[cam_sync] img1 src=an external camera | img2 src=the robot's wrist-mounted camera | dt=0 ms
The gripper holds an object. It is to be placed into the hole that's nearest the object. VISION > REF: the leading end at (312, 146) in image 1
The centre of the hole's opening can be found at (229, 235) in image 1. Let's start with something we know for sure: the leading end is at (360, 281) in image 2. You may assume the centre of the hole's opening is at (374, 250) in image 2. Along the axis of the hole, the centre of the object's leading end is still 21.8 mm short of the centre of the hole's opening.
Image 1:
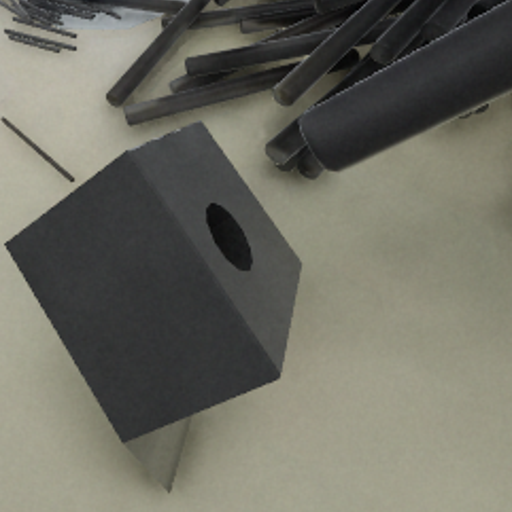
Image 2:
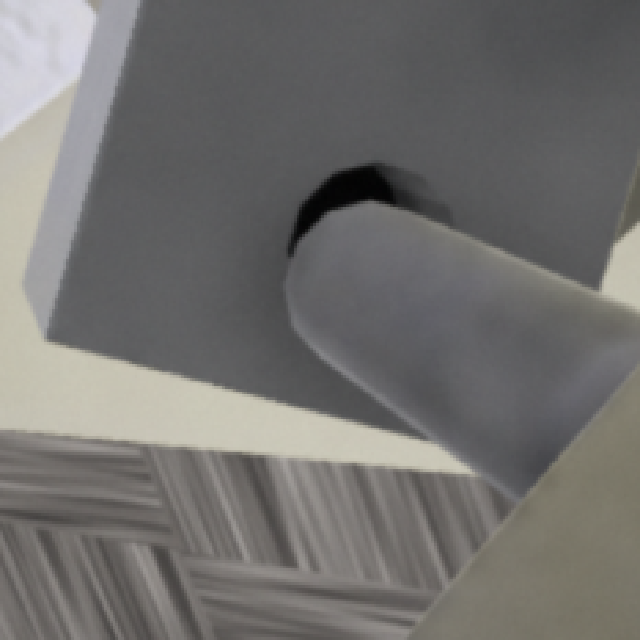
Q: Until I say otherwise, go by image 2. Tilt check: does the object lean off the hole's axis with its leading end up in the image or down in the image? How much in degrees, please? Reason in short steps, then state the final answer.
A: Leading end at (360, 281)
30 mm back along its center line: (522, 375)
If it were straight, that would be at (481, 354)
The difference has a component of 22.9 px down in the image
At about 18.96 px/mm, that's 22.9 / 18.96 = 1.2 mm
Its rear end leans asin(1.2 / 30) = 2° that way, so its leading end points up in the image
So: up, 2°
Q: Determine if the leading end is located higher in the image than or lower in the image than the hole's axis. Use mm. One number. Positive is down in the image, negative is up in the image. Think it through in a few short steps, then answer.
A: Leading end at (360, 281), hole at (374, 250)
Gap along the axis ≈ 21.8 mm
Pushed straight in, it lands at (299, 245)
Its miss has a component of 6.8 px up in the image
Scale that way ≈ 13.06 px/mm
Offset = 6.8 / 13.06 = 0.5 mm
So: -0.5
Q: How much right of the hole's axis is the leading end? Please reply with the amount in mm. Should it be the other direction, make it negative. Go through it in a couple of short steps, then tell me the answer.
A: Leading end at (360, 281), hole at (374, 250)
Gap along the axis ≈ 21.8 mm
Pushed straight in, it lands at (299, 245)
Its miss has a component of 75.0 px left
Scale that way ≈ 12.82 px/mm
Offset = 75.0 / 12.82 = 5.9 mm
So: -5.9
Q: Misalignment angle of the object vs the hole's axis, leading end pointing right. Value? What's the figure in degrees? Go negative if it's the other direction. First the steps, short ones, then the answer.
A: Leading end at (360, 281)
30 mm back along its center line: (522, 375)
If it were straight, that would be at (481, 354)
The difference has a component of 42.0 px right
At about 18.46 px/mm, that's 42.0 / 18.46 = 2.3 mm
Its rear end leans asin(2.3 / 30) = 4° that way, so its leading end points left
So: -4
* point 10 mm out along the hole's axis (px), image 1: (275, 209)
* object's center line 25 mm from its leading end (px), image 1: (474, 63)
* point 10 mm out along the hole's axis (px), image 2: (404, 266)
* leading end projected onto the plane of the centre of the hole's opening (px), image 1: (209, 211)
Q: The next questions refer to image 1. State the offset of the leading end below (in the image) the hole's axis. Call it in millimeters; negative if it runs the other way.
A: -5.5
